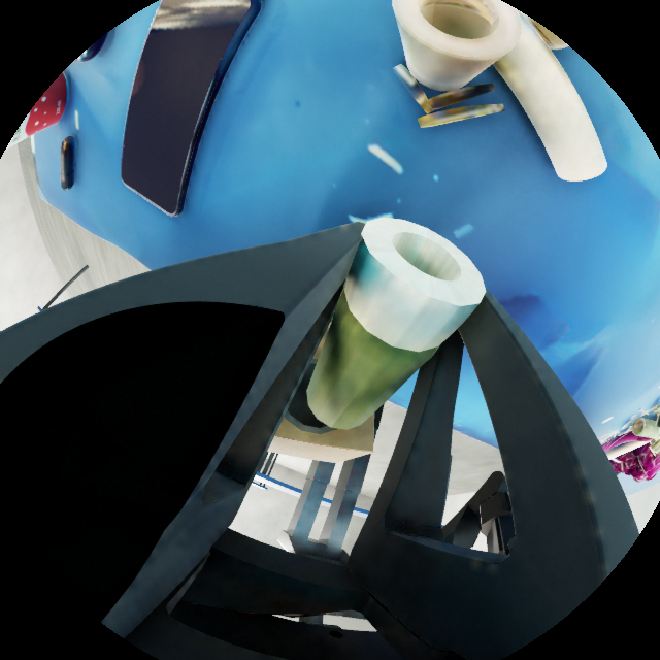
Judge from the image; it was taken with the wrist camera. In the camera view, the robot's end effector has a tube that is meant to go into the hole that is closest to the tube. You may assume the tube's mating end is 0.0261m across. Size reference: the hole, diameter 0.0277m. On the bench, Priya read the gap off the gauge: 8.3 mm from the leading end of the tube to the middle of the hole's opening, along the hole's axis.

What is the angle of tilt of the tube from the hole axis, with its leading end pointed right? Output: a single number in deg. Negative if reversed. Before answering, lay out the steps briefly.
Leading end at (340, 396)
50 mm back along its center line: (398, 303)
If it were straight, that would be at (425, 318)
The difference has a component of 23.6 px left
At about 3.68 px/mm, that's 23.6 / 3.68 = 6.4 mm
Its rear end leans asin(6.4 / 50) = 7° that way, so its leading end points right
Answer: 7
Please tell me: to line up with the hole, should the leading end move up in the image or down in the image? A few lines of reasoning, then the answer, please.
Leading end at (340, 396), hole at (315, 394)
Gap along the axis ≈ 8.3 mm
Pushed straight in, it lands at (332, 403)
Its miss has a component of 7.1 px down in the image
Scale that way ≈ 2.33 px/mm
Offset = 7.1 / 2.33 = 3.0 mm
Answer: Up
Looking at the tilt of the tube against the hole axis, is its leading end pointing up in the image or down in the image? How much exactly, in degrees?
Down, 3 degrees
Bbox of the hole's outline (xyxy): [281, 363, 347, 427]
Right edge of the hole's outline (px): (347, 398)
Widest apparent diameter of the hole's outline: 68 px
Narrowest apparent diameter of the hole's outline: 60 px
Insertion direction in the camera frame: [-0.35, 0.55, 0.76]
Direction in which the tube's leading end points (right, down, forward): [-0.23, 0.61, 0.76]
